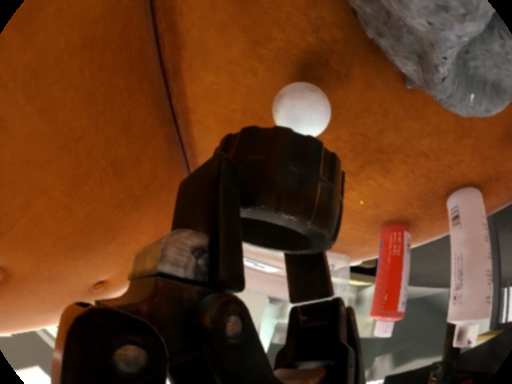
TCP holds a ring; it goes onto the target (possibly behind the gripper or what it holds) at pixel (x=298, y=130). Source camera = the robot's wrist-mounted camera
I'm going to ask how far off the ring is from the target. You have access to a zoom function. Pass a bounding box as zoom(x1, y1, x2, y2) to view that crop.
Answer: zoom(160, 100, 350, 290)
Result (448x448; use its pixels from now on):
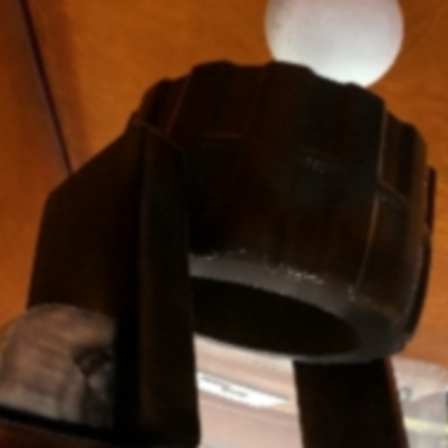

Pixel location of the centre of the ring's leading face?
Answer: x=279, y=170

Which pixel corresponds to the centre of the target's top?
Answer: x=326, y=71

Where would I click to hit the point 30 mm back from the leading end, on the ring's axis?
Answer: x=245, y=313

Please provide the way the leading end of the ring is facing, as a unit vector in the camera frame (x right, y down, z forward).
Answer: [0.24, -0.87, 0.44]

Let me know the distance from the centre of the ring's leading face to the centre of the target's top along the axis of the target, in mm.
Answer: 34.3 mm

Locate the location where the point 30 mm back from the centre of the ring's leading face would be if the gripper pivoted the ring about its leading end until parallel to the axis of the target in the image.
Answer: x=244, y=313

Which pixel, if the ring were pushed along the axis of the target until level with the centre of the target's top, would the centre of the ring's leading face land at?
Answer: x=305, y=53

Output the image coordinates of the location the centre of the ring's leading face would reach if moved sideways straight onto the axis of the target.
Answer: x=305, y=188

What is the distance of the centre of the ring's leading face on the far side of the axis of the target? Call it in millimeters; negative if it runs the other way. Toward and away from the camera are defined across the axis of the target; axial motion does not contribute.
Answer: -4.6

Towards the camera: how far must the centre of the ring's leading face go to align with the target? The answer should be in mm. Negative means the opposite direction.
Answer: -4.6

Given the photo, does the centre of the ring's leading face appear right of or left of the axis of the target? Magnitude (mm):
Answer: Left, 5.9 mm

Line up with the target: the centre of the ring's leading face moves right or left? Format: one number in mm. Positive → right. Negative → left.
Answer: +5.9
